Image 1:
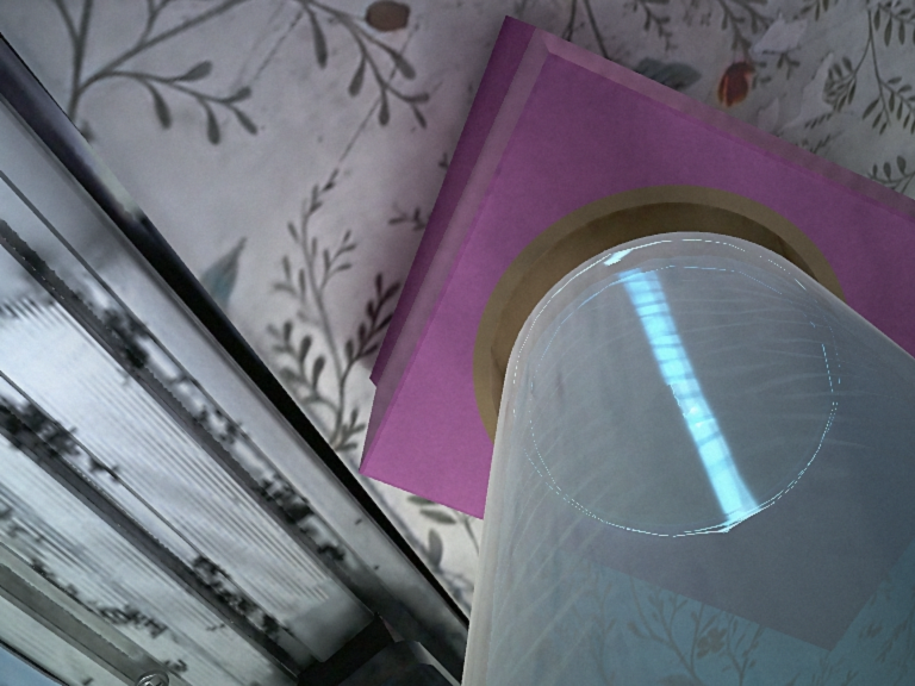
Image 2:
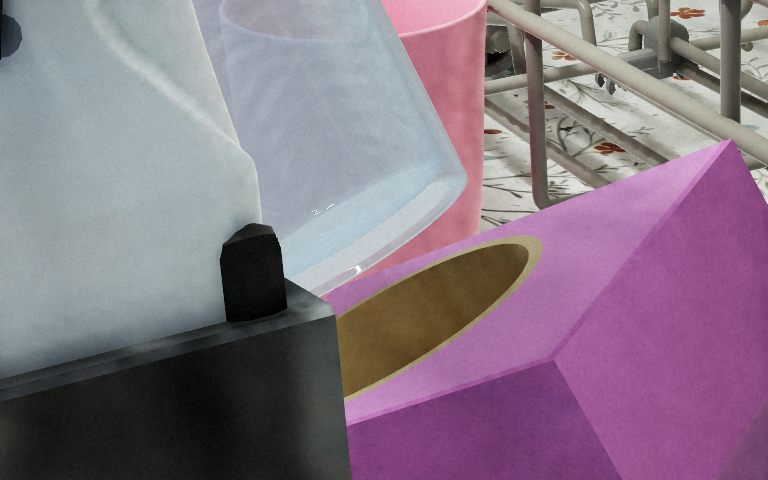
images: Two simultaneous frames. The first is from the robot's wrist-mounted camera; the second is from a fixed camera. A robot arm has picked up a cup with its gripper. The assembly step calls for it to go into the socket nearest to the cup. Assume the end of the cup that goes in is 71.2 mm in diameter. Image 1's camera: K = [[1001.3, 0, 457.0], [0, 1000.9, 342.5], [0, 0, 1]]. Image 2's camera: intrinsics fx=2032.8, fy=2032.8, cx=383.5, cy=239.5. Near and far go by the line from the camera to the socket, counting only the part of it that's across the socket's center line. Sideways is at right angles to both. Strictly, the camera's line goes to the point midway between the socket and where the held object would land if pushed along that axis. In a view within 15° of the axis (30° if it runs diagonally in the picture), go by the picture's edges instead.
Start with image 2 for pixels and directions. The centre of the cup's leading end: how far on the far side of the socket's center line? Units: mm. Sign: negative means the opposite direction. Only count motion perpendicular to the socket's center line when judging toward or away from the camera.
3.6
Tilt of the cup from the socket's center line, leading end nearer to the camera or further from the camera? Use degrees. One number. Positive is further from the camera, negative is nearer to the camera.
-1
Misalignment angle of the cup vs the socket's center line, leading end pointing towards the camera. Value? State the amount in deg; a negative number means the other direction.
1
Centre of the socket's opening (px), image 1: [660, 369]
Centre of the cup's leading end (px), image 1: [674, 394]
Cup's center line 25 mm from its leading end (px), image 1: [699, 457]
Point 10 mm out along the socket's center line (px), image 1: [669, 389]
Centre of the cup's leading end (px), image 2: [343, 254]
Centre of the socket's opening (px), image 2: [387, 329]
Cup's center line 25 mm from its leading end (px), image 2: [287, 160]
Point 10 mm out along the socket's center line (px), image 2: [365, 292]
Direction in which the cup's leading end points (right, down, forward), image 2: [0.51, 0.84, 0.18]
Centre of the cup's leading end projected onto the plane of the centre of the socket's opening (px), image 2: [386, 325]
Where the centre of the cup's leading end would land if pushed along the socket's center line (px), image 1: [658, 354]
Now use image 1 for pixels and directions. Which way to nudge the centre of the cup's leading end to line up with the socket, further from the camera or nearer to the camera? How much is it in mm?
Further, 3.5 mm
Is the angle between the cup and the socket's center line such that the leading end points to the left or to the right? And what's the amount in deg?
0°
